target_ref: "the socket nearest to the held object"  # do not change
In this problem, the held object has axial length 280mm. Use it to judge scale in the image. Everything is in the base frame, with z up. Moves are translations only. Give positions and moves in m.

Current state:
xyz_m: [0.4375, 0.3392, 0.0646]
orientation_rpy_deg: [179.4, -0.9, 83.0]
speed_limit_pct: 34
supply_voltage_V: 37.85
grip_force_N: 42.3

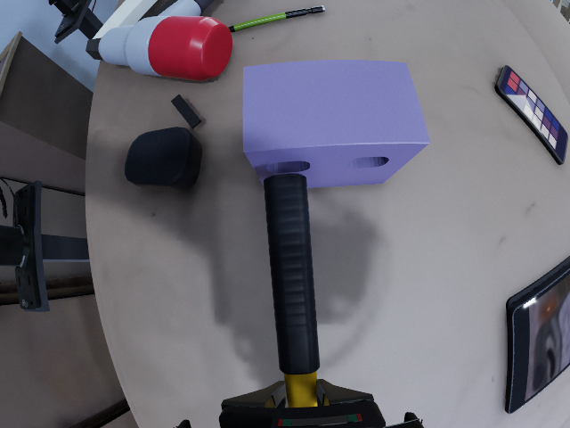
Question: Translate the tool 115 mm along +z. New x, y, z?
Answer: [0.4375, 0.3392, 0.1796]
